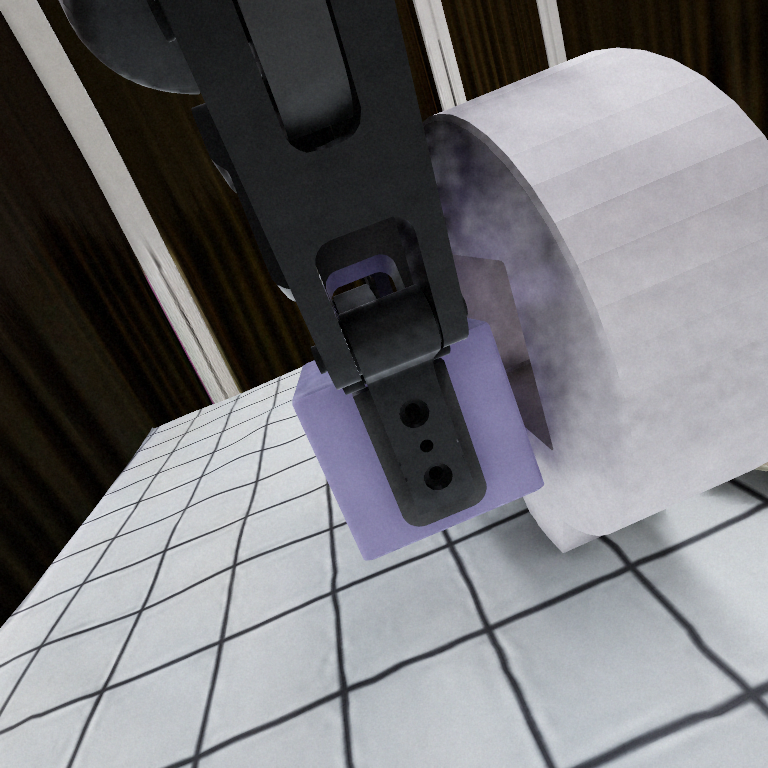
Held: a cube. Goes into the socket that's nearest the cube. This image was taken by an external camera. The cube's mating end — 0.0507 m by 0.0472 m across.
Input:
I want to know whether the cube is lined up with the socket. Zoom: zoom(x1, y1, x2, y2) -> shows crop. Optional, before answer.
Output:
zoom(230, 210, 680, 660)
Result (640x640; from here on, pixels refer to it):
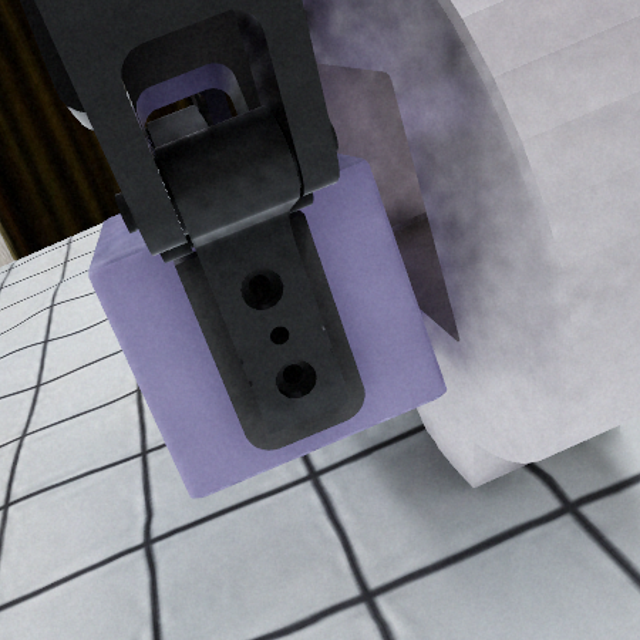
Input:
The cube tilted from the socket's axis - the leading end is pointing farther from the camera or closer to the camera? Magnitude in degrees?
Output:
0°
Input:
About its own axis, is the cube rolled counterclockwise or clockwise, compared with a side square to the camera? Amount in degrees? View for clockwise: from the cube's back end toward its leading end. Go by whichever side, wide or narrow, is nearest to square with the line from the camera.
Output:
clockwise, 20°
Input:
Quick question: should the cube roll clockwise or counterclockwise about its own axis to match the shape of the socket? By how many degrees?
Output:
clockwise, 7°
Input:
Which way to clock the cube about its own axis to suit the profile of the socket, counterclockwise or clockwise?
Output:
clockwise
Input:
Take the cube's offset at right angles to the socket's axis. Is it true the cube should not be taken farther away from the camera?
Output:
Yes
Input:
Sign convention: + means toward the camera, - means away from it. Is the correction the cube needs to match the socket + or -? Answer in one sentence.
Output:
The correction is +.
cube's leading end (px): x=362, y=250
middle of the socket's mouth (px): x=364, y=184
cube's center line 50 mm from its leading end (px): x=144, y=344
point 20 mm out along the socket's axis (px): x=273, y=222
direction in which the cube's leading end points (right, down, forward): [0.92, -0.39, 0.03]
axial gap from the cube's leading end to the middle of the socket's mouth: 4.1 mm
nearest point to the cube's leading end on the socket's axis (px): x=345, y=192
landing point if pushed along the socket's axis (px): x=379, y=242
